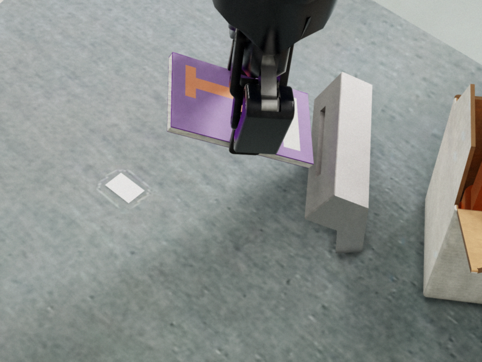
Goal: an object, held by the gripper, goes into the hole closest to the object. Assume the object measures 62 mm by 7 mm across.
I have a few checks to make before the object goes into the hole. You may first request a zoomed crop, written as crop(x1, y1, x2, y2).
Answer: crop(110, 10, 370, 270)
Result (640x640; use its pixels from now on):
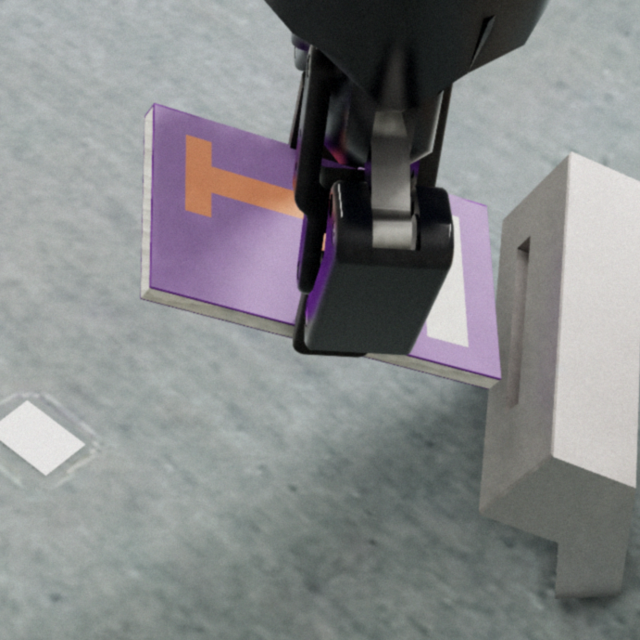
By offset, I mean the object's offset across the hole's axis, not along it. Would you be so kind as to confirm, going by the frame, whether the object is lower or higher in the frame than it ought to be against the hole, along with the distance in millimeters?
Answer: Higher, 4.3 mm
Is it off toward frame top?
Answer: Yes
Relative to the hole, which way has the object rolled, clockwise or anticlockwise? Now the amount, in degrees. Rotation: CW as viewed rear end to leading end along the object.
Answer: Anticlockwise, 1°
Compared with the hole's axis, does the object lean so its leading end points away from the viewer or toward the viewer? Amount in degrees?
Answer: Away, 7°
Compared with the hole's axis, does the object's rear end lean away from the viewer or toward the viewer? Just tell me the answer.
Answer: Toward
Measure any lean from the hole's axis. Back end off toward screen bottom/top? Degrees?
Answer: Toward screen bottom, 5°
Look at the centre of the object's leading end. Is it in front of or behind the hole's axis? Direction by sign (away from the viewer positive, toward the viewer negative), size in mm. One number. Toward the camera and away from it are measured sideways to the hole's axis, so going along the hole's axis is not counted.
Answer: -2.6
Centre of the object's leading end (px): (488, 295)
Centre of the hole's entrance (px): (517, 322)
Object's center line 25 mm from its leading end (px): (417, 275)
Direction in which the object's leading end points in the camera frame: [0.88, 0.21, 0.43]
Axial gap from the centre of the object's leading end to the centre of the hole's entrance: 13.5 mm
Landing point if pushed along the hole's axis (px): (526, 311)
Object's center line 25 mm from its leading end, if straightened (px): (415, 266)
